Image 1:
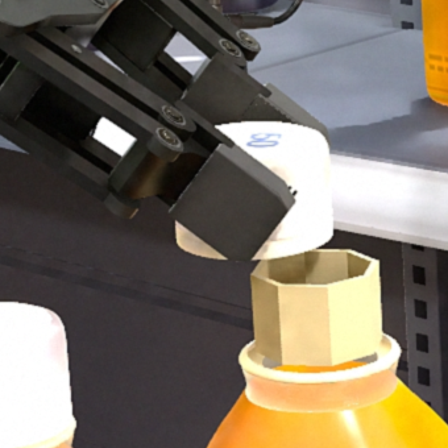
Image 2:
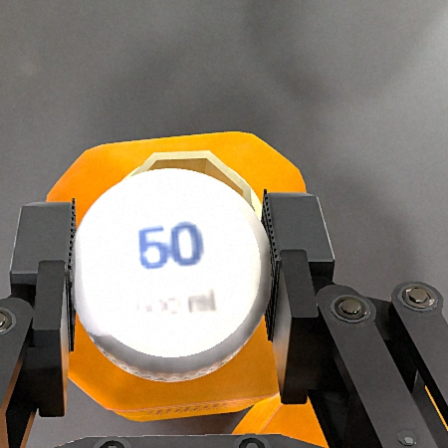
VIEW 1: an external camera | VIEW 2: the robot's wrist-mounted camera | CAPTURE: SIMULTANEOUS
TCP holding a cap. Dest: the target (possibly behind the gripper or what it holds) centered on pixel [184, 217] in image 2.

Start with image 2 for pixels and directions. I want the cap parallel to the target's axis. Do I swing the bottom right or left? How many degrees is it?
0.8° right
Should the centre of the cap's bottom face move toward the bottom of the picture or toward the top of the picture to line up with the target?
up
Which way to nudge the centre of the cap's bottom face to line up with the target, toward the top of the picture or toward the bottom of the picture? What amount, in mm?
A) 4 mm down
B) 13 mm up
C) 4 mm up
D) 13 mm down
B
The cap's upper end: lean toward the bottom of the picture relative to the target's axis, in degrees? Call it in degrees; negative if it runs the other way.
-0.5
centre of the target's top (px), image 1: (315,267)
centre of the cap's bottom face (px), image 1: (254,236)
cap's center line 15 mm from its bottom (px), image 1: (251,166)
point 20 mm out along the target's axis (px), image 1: (309,173)
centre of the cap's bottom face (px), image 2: (170,285)
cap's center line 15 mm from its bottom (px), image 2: (170,271)
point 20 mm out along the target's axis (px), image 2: (185,192)
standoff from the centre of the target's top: 6 mm
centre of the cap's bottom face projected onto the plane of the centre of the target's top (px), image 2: (170,290)
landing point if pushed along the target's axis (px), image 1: (256,262)
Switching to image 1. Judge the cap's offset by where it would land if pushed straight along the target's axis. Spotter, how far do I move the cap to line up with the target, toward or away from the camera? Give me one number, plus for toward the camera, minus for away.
+6 mm
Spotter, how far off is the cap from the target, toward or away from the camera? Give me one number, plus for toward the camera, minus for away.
-6 mm
